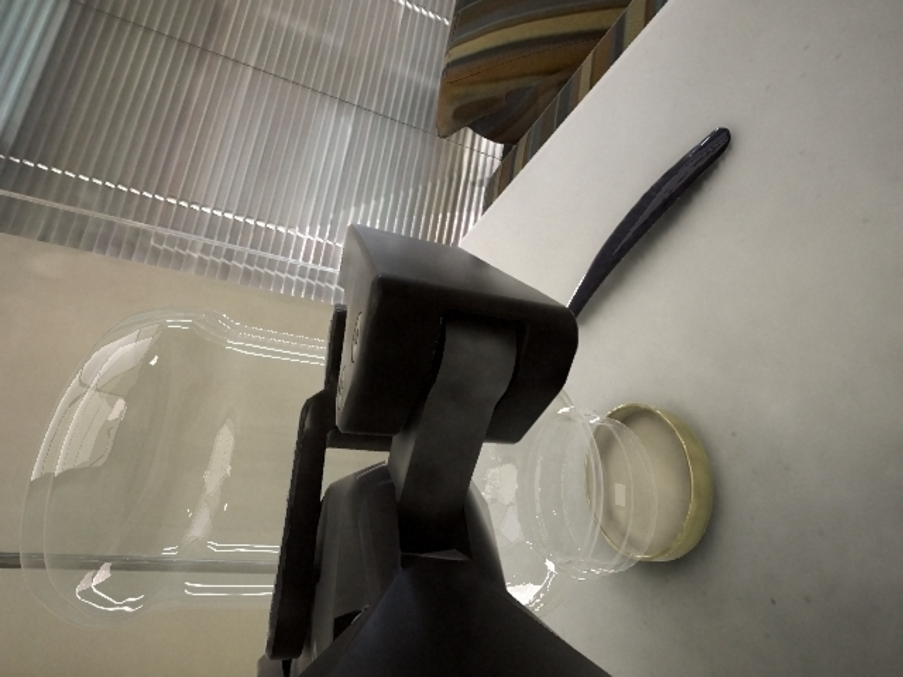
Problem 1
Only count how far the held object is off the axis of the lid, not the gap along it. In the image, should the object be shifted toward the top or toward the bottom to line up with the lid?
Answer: Toward the top

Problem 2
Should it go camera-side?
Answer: No.
